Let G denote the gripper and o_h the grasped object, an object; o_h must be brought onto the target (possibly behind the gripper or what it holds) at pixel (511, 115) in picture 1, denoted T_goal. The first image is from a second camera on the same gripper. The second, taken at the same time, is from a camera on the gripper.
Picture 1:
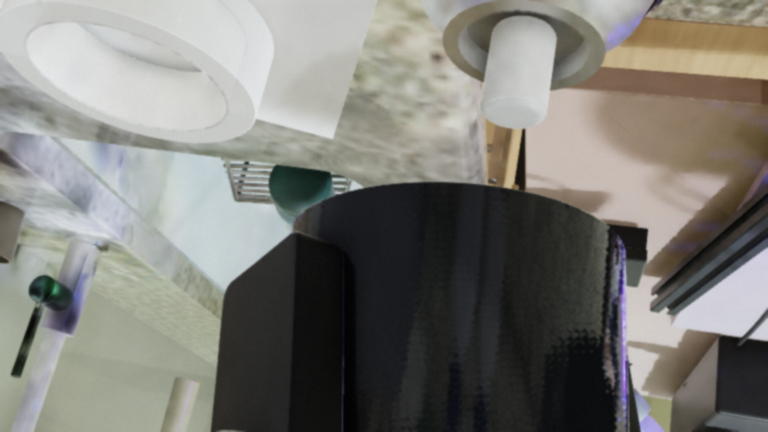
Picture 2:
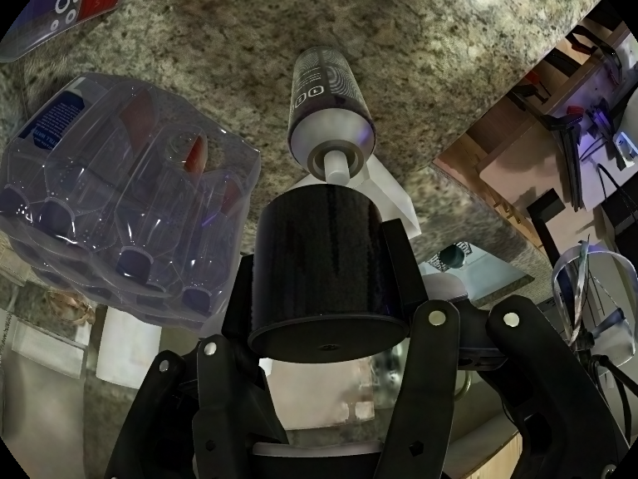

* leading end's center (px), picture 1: [453, 254]
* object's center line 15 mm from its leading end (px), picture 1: [447, 347]
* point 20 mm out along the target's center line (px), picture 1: [495, 217]
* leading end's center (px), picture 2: [320, 233]
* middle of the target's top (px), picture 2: [338, 181]
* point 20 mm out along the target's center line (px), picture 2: [341, 212]
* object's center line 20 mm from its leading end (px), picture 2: [323, 274]
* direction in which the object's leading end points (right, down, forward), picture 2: [-0.06, -0.77, 0.64]
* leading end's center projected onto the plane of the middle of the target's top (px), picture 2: [317, 181]
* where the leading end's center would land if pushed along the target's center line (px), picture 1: [482, 88]

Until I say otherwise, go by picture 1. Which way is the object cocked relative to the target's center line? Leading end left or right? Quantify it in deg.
6.1° left

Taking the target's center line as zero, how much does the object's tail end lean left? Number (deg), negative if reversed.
-6.1

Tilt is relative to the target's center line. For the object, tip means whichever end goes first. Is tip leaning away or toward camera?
away

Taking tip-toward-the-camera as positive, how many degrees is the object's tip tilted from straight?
-2.5 degrees

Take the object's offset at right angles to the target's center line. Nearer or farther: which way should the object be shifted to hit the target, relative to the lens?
Farther

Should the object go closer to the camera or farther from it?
Farther

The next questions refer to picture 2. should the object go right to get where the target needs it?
yes

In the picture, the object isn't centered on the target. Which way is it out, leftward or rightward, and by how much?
Leftward, 10 mm
